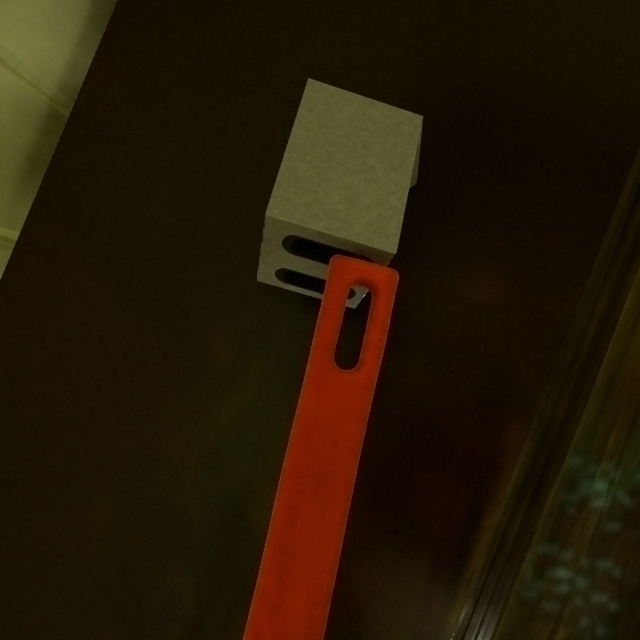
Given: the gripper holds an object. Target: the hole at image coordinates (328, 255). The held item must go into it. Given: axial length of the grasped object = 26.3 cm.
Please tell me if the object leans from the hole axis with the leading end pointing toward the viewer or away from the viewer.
Toward
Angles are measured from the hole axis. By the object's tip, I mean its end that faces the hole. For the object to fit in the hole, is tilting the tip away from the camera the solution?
Yes
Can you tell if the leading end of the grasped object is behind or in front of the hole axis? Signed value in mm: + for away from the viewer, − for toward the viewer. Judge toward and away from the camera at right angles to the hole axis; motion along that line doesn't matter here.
-8
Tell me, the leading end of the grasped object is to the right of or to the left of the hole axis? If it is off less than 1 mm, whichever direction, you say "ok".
Right
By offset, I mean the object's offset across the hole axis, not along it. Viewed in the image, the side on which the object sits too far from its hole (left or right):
Right
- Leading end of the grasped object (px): (366, 262)
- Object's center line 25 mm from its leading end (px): (349, 341)
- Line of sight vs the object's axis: 69°
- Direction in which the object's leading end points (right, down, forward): [0.22, -0.95, 0.23]
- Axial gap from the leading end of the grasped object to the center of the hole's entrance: 4 mm
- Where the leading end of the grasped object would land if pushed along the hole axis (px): (368, 251)
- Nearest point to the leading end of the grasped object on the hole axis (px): (325, 265)
